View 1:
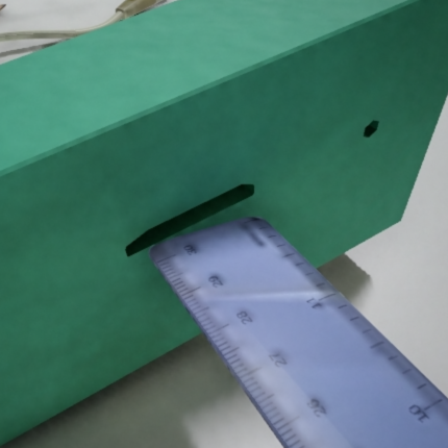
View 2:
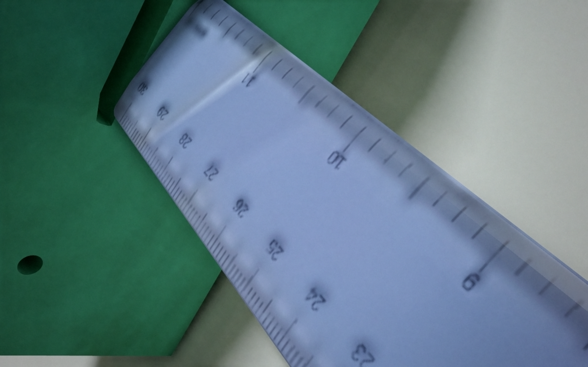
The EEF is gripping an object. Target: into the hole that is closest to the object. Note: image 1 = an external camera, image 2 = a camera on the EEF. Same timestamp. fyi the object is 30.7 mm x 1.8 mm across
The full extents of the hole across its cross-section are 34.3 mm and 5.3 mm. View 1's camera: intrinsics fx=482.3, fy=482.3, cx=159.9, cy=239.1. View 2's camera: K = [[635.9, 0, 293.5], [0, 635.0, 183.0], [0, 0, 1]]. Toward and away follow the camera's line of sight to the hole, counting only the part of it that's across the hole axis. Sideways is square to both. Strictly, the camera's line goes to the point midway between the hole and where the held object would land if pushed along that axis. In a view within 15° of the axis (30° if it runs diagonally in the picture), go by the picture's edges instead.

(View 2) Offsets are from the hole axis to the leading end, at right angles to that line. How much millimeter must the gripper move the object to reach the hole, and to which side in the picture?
2.5 mm to the left

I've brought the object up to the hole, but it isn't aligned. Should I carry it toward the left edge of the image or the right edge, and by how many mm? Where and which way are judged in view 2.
The left edge, 2.5 mm

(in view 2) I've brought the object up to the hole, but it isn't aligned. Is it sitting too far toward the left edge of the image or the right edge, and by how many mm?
The right edge, 2.5 mm

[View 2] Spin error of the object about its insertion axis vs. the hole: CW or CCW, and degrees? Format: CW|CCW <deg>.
CW 12

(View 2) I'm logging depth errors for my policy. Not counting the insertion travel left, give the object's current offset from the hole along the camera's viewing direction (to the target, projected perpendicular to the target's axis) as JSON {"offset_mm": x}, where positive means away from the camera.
{"offset_mm": 2.5}

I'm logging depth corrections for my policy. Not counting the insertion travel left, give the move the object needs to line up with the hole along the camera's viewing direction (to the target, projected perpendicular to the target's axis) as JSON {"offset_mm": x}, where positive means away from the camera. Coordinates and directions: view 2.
{"offset_mm": -2.5}
